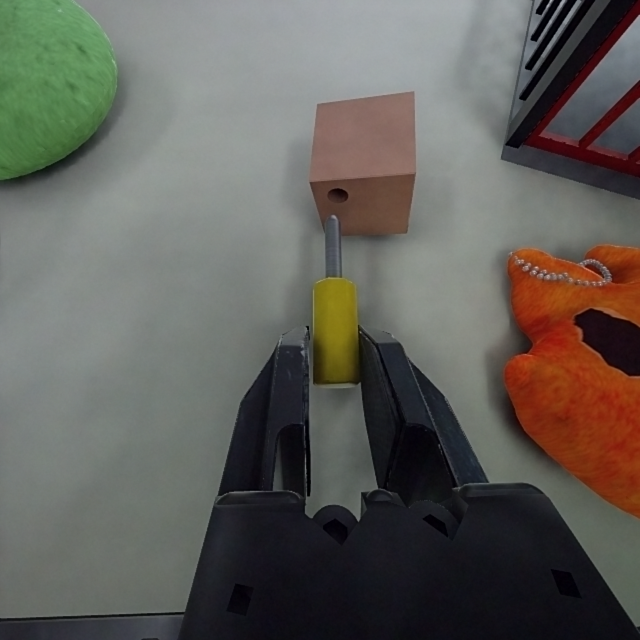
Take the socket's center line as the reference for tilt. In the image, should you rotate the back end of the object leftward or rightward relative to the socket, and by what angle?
Leftward, 4.7°

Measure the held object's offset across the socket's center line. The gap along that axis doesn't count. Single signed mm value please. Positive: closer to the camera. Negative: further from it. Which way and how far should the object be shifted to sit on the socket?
3

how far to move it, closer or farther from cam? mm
closer, 3 mm

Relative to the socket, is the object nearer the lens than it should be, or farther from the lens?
Farther

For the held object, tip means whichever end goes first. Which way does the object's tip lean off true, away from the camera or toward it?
Away

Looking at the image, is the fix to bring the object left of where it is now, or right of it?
The fix is to bring it right.

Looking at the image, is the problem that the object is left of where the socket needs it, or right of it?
It's left of it.
